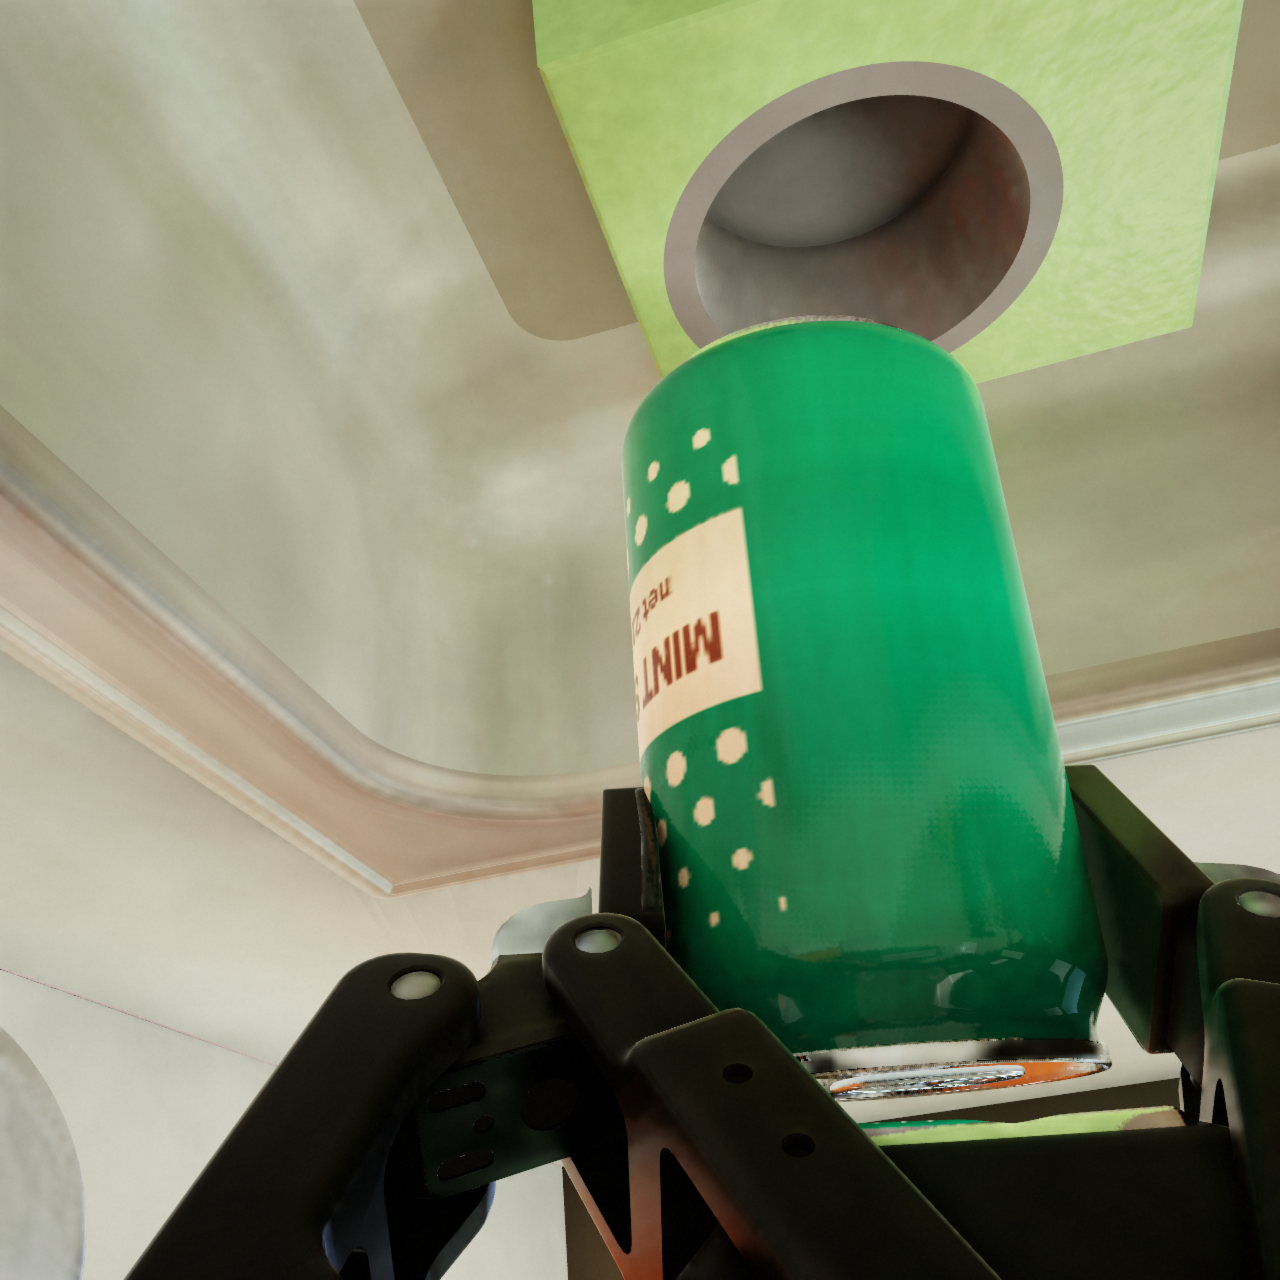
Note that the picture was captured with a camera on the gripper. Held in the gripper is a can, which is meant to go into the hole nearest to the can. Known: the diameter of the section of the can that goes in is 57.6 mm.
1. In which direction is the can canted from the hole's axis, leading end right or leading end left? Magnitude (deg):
right, 4°
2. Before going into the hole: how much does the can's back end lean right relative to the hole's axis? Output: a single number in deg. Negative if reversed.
-4
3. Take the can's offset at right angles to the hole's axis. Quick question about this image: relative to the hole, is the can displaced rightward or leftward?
It's displaced leftward.
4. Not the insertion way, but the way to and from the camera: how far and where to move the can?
9.8 mm farther from the camera
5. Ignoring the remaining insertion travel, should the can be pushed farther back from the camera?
Yes.
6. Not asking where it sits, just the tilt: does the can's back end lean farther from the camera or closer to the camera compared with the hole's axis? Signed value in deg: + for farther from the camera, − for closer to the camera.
6
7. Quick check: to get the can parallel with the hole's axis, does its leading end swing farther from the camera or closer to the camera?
farther
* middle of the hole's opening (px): (860, 248)
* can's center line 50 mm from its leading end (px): (835, 695)
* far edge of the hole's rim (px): (883, 361)
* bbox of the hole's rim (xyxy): [694, 95, 1030, 369]
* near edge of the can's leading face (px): (762, 318)
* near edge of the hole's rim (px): (831, 106)
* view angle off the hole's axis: 42°
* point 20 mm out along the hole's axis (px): (882, 324)
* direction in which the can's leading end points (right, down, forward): [-0.06, -0.90, 0.42]
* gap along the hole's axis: 42.5 mm
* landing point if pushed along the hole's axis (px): (756, 238)
